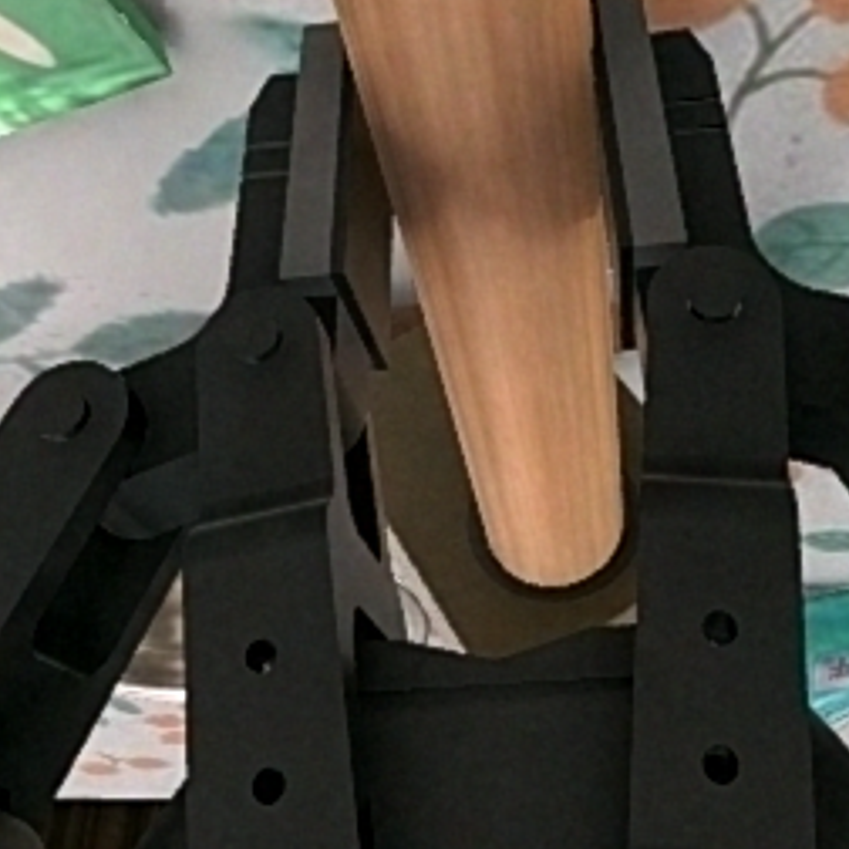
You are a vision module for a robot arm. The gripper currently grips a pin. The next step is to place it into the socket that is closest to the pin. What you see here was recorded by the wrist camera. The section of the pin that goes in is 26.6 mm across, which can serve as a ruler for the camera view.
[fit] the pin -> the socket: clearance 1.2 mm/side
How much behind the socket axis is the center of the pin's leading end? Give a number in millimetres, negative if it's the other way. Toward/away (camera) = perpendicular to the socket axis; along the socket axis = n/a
-2.7
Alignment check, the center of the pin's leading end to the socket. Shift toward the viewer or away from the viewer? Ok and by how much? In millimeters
away, 2.7 mm
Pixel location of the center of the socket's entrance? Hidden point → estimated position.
(554, 515)
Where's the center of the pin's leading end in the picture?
(554, 522)
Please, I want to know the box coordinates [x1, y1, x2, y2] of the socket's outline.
[481, 449, 628, 586]
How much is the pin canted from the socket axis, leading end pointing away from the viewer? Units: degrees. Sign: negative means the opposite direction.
-2
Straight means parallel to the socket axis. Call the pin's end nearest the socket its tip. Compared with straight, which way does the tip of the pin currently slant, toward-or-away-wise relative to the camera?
Toward the camera
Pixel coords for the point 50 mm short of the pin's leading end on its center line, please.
(527, 374)
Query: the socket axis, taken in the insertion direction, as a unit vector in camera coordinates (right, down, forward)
[0.13, 0.64, 0.76]
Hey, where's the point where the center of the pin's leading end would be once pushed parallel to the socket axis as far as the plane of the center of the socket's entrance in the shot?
(555, 528)
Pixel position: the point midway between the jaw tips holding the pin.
(482, 96)
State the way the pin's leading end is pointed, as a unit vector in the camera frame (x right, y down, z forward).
[0.14, 0.66, 0.74]
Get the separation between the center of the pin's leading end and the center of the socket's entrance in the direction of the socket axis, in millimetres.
2.8 mm
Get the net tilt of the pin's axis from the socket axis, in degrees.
2°
